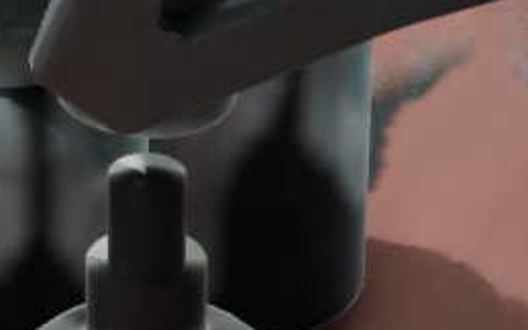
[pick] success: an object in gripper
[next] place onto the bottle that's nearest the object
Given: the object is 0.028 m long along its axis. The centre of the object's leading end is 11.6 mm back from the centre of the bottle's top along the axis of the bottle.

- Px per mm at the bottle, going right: 8.8

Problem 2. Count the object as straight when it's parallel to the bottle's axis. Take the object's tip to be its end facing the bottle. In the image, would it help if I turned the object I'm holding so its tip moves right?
Yes

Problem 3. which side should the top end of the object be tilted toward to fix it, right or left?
left

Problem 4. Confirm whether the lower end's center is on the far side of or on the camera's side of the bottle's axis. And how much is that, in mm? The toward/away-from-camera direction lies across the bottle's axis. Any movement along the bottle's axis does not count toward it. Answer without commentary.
0.3 mm to the camera's side
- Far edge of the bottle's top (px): [146, 152]

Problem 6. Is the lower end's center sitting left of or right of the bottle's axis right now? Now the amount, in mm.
0.2 mm left
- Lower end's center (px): [144, 90]

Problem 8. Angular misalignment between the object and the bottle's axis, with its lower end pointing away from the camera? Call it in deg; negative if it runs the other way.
-1

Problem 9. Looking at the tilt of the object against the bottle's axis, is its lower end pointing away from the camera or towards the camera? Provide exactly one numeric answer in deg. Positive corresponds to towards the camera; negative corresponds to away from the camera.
1
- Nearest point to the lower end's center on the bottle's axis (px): [147, 89]
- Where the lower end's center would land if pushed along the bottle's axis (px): [144, 176]
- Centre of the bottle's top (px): [146, 174]
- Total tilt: 4°
